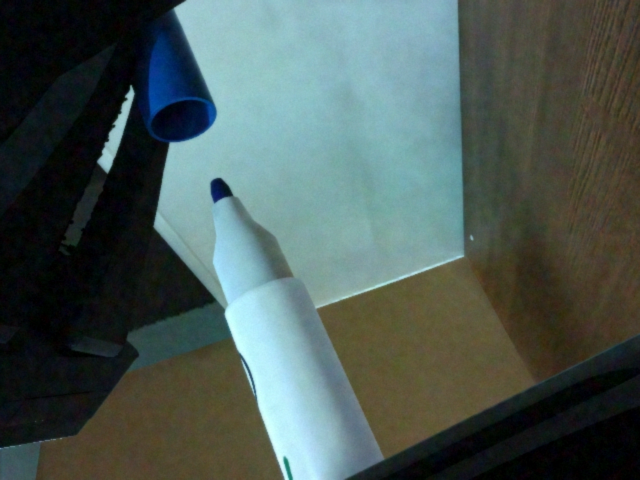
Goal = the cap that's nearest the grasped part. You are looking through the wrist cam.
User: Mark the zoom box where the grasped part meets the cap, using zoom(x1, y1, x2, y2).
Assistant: zoom(0, 70, 330, 400)
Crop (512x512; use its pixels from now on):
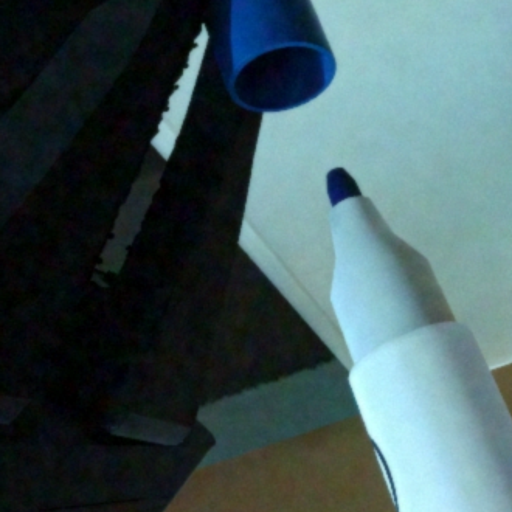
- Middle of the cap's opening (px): (283, 78)
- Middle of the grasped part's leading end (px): (334, 169)
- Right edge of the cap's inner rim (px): (330, 63)
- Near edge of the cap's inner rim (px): (272, 50)
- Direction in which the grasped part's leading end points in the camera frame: [-0.40, -0.84, 0.38]
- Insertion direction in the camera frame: [-0.39, -0.87, 0.31]
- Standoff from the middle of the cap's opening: 17 mm
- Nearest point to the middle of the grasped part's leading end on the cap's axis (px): (322, 180)
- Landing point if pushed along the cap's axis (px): (294, 66)

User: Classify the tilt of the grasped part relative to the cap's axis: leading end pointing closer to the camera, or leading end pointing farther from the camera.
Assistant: Farther

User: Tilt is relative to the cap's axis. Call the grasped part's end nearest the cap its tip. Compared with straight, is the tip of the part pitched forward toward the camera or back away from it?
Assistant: The tip is pitched back away from the camera.

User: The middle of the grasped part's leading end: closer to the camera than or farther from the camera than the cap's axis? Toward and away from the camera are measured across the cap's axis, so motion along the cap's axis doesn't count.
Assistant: Closer

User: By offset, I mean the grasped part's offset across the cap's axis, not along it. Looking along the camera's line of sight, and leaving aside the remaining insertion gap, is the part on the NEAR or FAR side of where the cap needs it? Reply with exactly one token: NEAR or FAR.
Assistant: NEAR
